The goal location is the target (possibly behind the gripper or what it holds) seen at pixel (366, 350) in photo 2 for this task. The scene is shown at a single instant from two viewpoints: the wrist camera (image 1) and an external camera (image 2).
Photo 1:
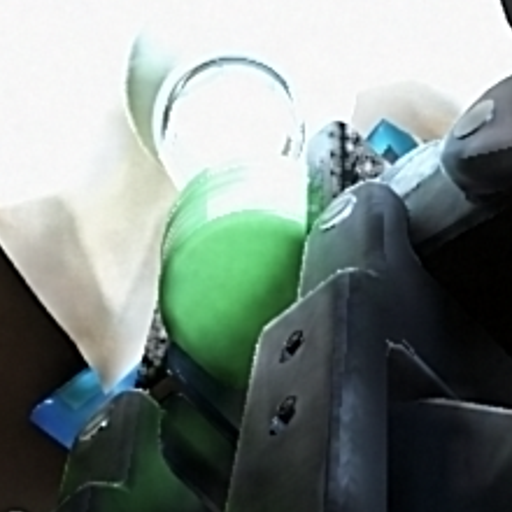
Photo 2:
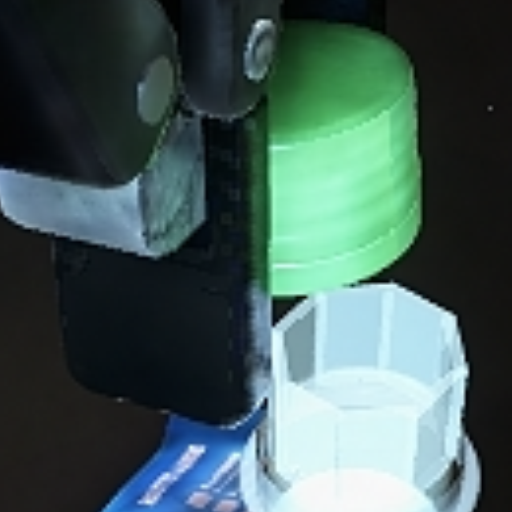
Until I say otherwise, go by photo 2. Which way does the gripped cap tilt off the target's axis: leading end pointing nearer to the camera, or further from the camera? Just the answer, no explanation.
nearer

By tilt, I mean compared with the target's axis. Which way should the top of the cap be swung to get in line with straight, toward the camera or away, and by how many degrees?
Toward the camera, 9°

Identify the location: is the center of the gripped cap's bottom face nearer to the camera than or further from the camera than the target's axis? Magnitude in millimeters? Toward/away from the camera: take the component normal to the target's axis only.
further, 8 mm

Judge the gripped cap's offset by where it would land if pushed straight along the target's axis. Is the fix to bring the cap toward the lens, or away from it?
Toward the lens, 8 mm.

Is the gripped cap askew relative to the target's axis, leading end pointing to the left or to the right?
right
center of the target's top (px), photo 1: [231, 147]
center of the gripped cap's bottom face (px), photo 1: [258, 240]
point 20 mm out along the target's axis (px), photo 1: [227, 178]
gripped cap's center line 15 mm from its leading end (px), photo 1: [259, 295]
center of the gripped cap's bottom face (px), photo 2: [292, 226]
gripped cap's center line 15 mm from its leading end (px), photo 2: [282, 96]
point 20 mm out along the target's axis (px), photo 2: [376, 202]
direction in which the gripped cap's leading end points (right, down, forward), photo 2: [0.18, 0.74, 0.65]
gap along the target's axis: 9 mm
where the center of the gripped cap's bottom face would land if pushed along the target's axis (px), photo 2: [290, 292]
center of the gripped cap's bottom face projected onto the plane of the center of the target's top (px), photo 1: [257, 222]

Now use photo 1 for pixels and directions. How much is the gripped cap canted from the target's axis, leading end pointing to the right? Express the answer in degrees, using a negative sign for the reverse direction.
-1
